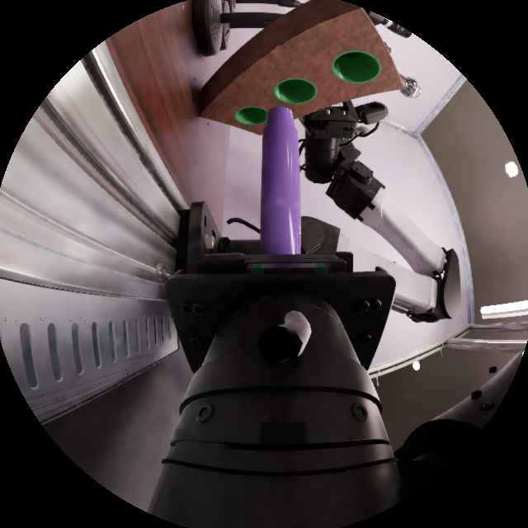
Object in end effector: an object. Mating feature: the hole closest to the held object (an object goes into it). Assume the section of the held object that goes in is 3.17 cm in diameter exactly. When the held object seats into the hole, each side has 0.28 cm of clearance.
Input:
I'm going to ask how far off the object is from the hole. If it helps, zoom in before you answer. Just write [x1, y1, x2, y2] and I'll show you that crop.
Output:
[170, 70, 380, 280]
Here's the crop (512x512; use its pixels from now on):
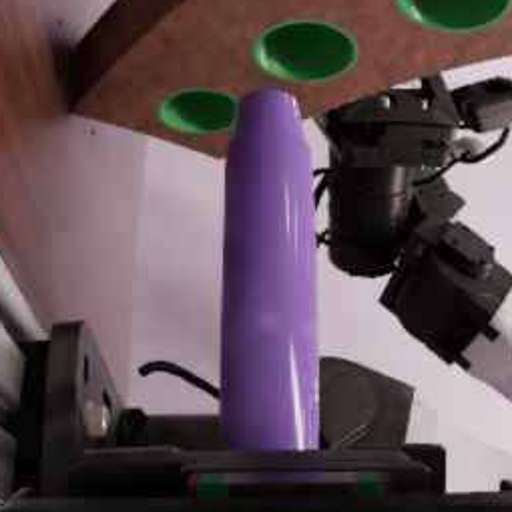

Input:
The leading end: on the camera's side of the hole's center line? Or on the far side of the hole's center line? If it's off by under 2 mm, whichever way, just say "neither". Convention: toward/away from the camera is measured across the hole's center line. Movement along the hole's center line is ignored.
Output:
far side

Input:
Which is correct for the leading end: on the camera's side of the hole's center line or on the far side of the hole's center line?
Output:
far side

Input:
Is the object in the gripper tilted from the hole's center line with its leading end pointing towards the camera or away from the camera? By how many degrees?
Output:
away, 1 degree

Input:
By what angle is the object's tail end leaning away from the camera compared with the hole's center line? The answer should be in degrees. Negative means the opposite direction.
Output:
-1

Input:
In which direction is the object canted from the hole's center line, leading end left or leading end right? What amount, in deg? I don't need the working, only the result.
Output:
right, 1 degree

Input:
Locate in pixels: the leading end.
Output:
[267, 105]

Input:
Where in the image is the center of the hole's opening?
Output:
[305, 53]

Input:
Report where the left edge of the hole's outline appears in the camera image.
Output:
[256, 55]

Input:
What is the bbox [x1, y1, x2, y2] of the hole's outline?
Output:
[256, 23, 354, 79]

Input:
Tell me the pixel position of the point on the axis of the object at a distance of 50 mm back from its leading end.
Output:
[269, 214]

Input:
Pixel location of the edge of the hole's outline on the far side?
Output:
[306, 80]

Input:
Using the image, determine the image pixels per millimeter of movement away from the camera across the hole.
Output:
1.5

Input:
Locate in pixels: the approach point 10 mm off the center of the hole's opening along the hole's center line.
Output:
[307, 71]

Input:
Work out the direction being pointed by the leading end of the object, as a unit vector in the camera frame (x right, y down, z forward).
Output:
[0.01, -0.99, -0.16]

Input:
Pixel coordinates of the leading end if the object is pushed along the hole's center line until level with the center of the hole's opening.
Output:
[265, 66]

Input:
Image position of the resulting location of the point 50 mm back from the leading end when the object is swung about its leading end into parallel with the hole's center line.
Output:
[271, 215]
